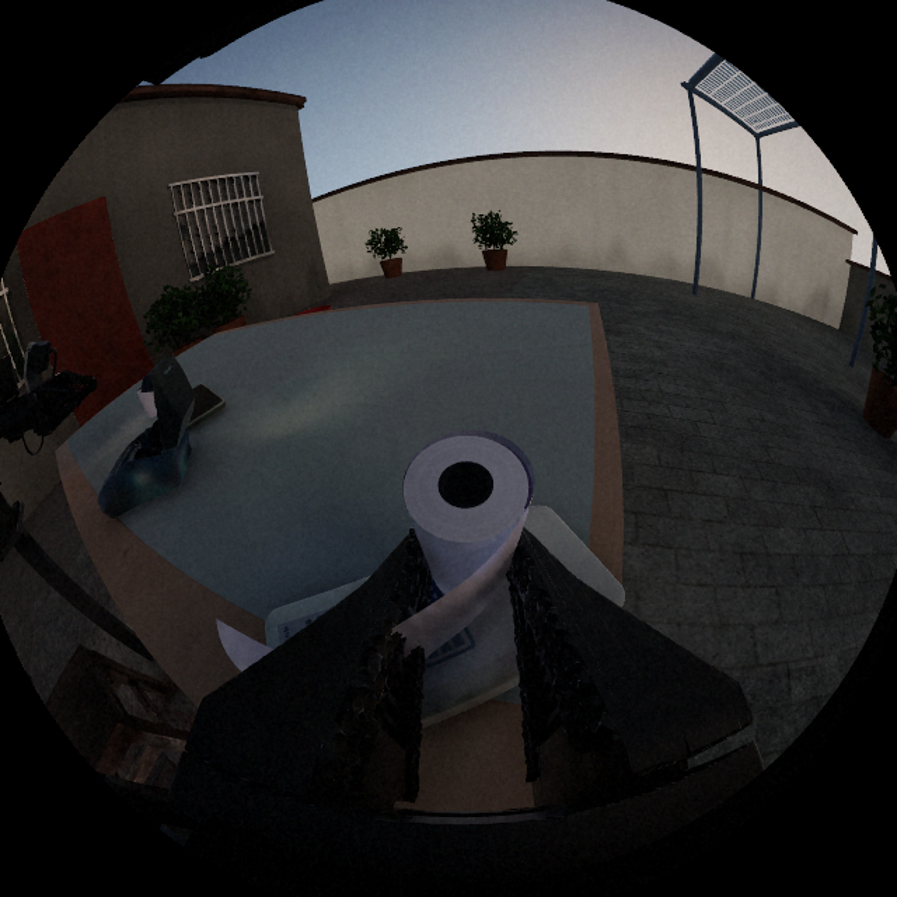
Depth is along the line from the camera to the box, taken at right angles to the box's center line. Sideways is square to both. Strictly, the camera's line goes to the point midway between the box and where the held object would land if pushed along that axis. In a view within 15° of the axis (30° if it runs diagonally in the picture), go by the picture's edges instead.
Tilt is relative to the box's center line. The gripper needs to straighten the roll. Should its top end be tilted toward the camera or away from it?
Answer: away
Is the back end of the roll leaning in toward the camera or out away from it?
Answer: toward
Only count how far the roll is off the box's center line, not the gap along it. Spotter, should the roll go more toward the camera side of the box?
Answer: No
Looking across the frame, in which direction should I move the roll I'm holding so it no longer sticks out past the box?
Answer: To the right.
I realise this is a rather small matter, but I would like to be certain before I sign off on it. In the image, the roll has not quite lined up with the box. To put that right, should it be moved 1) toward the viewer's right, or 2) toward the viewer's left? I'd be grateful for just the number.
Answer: 1
